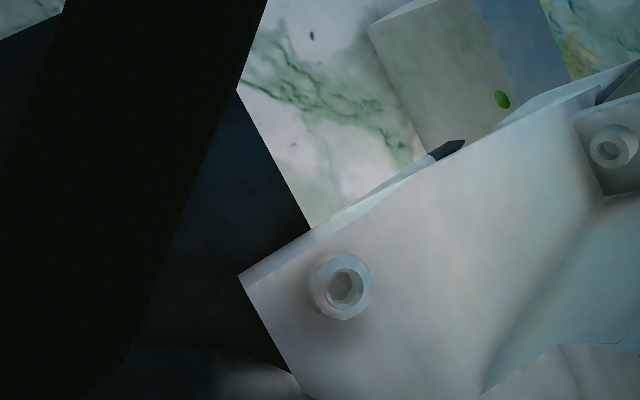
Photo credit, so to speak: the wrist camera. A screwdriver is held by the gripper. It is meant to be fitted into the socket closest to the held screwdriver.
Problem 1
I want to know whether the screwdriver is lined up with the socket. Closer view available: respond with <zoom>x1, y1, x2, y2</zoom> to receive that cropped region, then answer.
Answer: <zoom>410, 50, 560, 200</zoom>
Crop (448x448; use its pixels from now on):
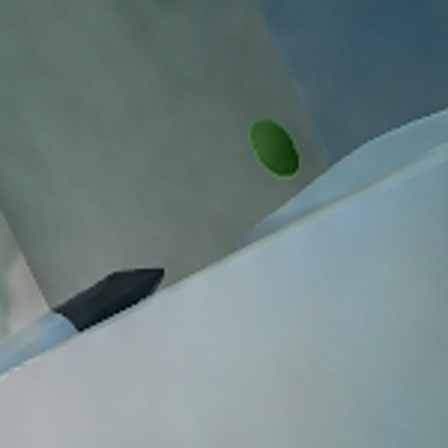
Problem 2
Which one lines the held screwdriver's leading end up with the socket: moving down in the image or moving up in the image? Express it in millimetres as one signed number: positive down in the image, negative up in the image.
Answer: -4.0
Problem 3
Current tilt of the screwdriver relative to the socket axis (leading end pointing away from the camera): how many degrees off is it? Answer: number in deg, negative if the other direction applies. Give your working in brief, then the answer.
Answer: Leading end at (161, 271)
10 mm back along its center line: (95, 315)
If it were straight, that would be at (88, 321)
The difference has a component of 8.1 px toward the camera
At about 4.48 px/mm, that's 8.1 / 4.48 = 1.8 mm
Its back end leans asin(1.8 / 10) = 10° that way, so its leading end points away from the camera
=> 10
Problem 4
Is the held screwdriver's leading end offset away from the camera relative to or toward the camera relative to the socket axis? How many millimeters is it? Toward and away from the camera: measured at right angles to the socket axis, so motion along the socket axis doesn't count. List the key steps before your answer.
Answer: Leading end at (161, 271), socket at (274, 148)
Gap along the axis ≈ 19.6 mm
Pushed straight in, it lands at (299, 177)
Its miss has a component of 3.4 px toward the camera
Scale that way ≈ 5.49 px/mm
Offset = 3.4 / 5.49 = 0.6 mm
=> Toward, 0.6 mm
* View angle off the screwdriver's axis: 51 deg
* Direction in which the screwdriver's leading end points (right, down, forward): [0.76, -0.48, 0.43]
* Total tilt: 10 deg
